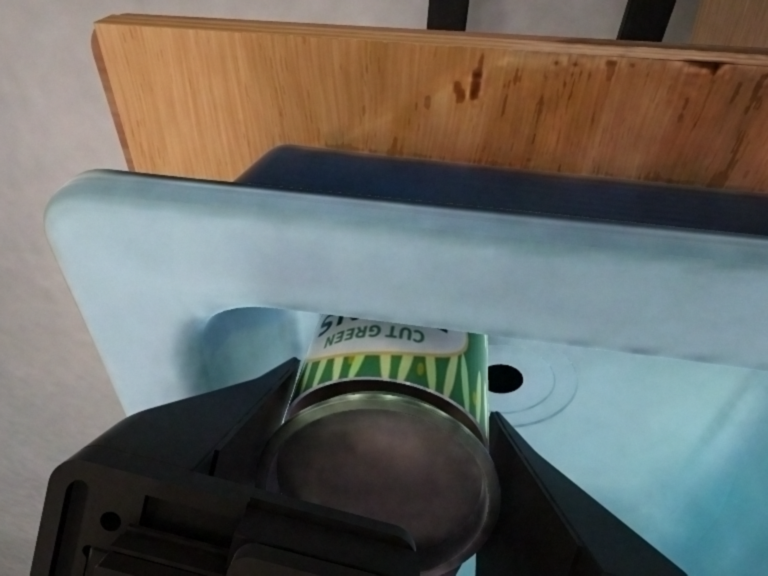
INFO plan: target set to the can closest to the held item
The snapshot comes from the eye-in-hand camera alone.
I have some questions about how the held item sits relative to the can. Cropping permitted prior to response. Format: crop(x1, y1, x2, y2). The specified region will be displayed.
crop(190, 176, 590, 576)
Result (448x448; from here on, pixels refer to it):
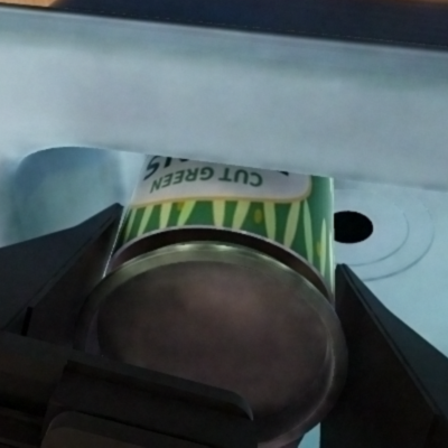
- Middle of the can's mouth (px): (217, 301)
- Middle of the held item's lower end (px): (211, 334)
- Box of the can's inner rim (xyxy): [109, 228, 330, 360]
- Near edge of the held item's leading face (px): (225, 241)
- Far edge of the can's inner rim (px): (208, 357)
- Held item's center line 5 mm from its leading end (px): (209, 349)
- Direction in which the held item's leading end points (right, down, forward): [0.07, -0.40, 0.91]
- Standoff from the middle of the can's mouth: 10.3 mm
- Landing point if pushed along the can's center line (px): (217, 299)
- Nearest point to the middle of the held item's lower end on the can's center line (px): (211, 337)
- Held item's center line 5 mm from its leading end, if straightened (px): (208, 353)
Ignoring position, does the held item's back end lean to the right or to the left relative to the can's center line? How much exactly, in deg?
2 deg right
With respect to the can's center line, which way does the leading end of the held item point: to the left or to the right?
Left
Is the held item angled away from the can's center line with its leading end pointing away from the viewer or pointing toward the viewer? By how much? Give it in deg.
16 deg away
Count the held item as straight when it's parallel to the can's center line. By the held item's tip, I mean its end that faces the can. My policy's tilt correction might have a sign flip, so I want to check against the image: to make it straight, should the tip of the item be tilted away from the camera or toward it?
The tip should be tilted toward the camera.
